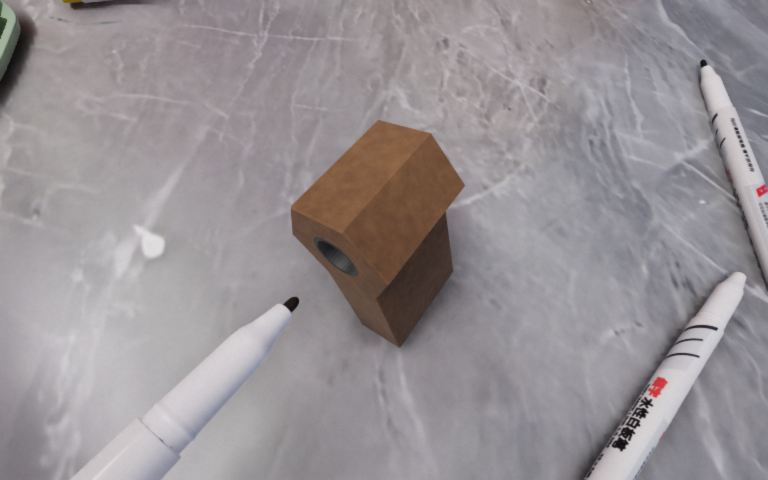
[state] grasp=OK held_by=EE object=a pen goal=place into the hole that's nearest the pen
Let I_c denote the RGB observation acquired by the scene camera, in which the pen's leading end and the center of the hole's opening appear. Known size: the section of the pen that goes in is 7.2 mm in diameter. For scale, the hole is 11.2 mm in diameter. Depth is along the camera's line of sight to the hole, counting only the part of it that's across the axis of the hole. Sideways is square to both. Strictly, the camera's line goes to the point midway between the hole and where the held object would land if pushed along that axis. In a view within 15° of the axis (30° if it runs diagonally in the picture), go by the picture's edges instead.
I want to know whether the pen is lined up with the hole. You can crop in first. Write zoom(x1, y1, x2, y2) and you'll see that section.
zoom(170, 180, 410, 420)
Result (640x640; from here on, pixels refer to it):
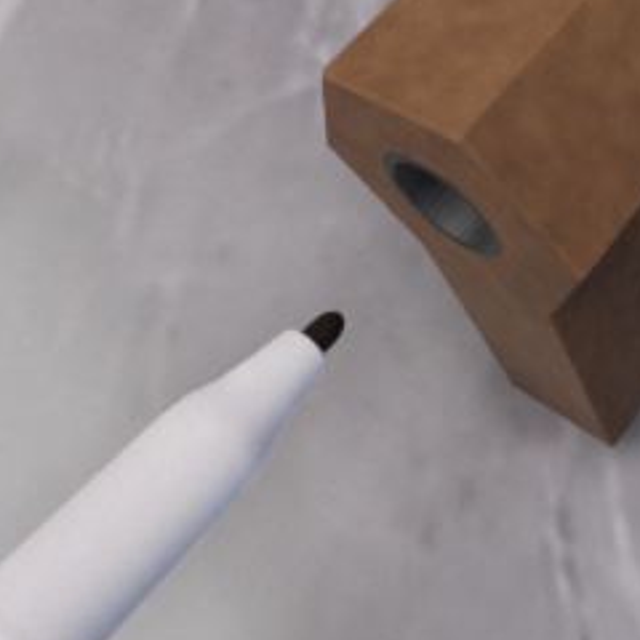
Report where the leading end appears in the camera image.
[340, 314]
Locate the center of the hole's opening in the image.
[441, 206]
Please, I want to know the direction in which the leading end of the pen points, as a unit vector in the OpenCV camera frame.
[0.55, -0.60, 0.58]
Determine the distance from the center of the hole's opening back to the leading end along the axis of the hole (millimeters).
13.1
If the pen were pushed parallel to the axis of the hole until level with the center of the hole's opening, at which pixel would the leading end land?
[444, 196]
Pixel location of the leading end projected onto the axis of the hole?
[341, 321]
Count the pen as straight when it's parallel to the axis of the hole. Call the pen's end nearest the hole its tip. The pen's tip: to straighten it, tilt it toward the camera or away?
Toward, by 12°.
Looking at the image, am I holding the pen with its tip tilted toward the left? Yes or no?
No
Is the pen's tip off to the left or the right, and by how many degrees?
The right, 3°
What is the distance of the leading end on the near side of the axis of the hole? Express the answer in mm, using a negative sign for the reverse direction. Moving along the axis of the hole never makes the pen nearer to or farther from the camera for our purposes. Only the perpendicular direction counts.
2.8
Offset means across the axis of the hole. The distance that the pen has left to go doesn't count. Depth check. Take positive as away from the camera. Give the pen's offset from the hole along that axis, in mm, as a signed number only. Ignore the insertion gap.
-2.8
